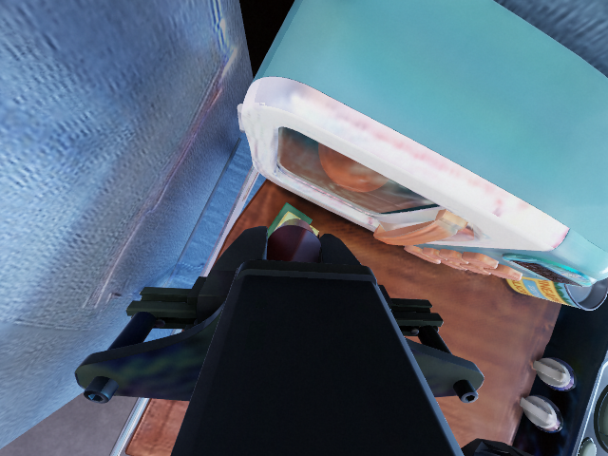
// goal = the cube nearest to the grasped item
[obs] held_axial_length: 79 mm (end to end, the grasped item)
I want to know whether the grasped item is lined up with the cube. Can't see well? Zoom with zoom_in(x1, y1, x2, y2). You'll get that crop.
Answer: zoom_in(230, 160, 350, 280)
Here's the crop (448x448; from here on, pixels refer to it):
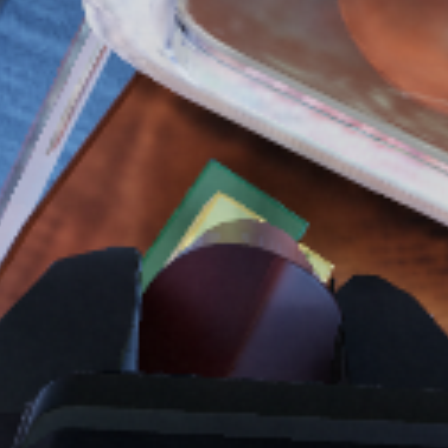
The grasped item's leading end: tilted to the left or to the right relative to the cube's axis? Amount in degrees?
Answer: right, 8°
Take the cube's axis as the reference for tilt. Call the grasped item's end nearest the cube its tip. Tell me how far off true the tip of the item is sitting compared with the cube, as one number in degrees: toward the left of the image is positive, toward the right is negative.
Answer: -8°
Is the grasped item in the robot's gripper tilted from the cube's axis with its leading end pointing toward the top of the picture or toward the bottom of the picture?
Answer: up
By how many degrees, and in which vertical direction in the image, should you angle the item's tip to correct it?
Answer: 5° down
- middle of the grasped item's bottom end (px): (245, 285)
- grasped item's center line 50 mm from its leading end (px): (239, 326)
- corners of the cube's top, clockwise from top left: (218, 188), (337, 266), (263, 382), (141, 306)
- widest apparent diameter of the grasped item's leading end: 134 px
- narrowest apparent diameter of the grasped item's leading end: 131 px
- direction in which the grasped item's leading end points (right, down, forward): [-0.02, -0.08, 1.00]
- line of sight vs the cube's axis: 7°
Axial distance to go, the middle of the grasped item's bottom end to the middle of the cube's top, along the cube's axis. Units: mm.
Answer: Unclear from nearly end-on: roughly 0 to 14 mm. A look from the side would help.
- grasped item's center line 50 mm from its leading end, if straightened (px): (286, 295)
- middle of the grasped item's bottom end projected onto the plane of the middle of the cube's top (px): (241, 284)
